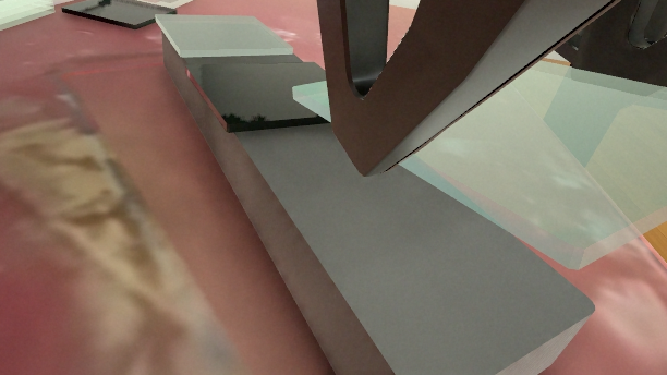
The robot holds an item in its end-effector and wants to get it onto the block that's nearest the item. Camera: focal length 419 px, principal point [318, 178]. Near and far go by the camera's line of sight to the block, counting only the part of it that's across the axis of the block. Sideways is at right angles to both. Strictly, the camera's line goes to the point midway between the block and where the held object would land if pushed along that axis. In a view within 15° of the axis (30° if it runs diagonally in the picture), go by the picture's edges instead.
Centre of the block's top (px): [387, 207]
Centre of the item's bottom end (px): [512, 114]
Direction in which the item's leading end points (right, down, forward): [0.04, 0.88, 0.47]
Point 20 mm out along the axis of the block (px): [407, 140]
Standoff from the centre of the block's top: 32 mm
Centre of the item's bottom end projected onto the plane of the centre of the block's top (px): [461, 229]
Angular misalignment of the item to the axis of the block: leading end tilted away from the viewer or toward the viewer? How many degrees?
Toward, 1.5°
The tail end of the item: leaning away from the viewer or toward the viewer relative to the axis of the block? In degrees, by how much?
Away, 1.5°
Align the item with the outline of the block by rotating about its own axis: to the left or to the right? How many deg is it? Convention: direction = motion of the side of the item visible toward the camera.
Right, 0.9°
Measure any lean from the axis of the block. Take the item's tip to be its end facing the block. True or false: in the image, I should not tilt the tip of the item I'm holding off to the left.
False
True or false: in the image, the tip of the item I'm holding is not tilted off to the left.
True
